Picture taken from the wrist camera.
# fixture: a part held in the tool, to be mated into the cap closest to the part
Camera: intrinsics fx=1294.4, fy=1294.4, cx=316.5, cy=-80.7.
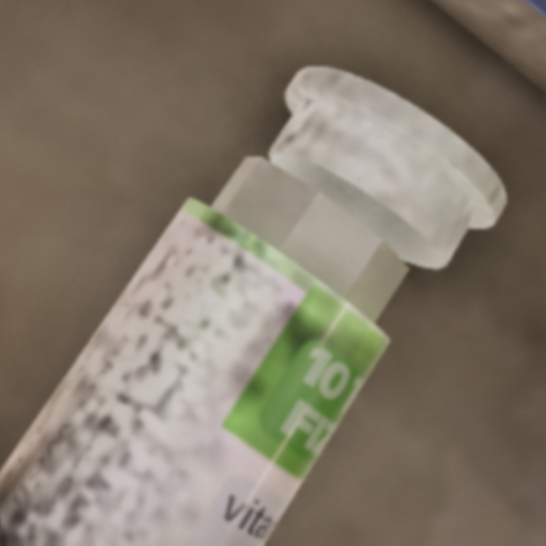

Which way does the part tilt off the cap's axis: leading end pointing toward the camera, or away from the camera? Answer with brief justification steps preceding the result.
If it were straight, the part would be seen about 79° from end-on
It's seen about 84° from end-on
Its rear end leans 84 - 79 = 5° away from the camera, so its leading end points toward the camera
Answer: toward

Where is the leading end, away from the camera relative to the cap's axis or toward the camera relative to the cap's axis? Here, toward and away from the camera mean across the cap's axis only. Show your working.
Leading end at (326, 211), cap at (355, 210)
Gap along the axis ≈ 6.1 mm
Pushed straight in, it lands at (353, 168)
Its miss has a component of 33.5 px toward the camera
Scale that way ≈ 1.64 px/mm
Offset = 33.5 / 1.64 = 20.4 mm
Answer: toward

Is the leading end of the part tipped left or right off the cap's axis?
right

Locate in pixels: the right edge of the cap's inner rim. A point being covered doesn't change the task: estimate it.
(441, 266)

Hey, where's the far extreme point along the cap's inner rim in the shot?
(344, 226)

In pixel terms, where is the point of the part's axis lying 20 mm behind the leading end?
(230, 354)

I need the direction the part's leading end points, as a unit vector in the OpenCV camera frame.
[0.56, -0.77, 0.29]
